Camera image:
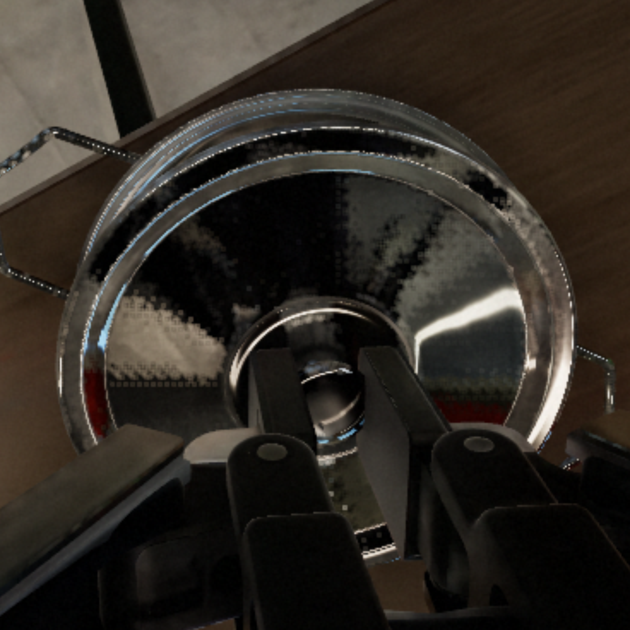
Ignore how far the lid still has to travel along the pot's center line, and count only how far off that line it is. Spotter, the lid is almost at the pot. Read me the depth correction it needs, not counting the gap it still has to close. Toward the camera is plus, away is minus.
+1.1 mm

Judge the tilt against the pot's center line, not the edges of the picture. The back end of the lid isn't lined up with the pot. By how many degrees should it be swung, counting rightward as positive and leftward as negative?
-5°

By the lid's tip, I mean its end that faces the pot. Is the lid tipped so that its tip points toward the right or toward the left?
Its tip points toward the left.

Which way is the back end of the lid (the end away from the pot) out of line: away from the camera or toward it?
Away from the camera

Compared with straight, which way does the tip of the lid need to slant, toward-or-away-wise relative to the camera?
Away from the camera

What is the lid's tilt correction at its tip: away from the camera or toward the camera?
The tip needs 5° away from the camera.

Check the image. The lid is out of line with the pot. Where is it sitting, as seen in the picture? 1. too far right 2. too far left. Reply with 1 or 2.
1

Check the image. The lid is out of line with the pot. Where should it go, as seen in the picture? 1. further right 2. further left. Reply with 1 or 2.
2
